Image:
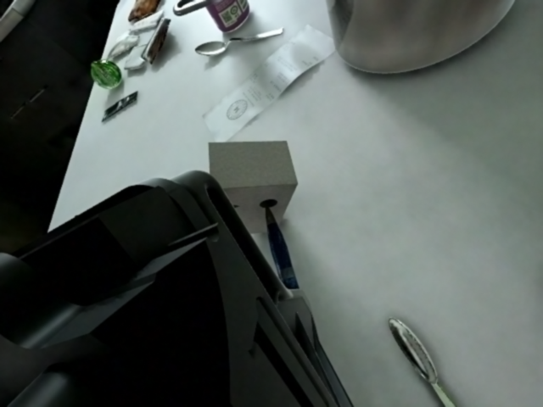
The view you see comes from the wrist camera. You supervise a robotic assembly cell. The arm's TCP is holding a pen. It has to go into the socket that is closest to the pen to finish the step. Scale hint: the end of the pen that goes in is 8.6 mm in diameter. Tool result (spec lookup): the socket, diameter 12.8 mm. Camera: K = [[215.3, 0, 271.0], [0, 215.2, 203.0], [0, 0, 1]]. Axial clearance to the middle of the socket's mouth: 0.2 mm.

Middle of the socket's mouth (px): (268, 203)
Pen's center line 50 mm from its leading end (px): (287, 276)
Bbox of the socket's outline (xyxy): [259, 199, 277, 207]
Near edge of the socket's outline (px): (267, 199)
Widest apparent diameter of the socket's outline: 18 px
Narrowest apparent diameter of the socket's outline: 8 px
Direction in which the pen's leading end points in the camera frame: [-0.27, -0.89, 0.38]
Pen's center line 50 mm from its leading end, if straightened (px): (279, 278)
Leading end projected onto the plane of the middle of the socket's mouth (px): (266, 206)

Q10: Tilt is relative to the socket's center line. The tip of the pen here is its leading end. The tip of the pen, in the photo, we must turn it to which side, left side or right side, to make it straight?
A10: right

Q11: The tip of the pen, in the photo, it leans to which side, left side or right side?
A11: left
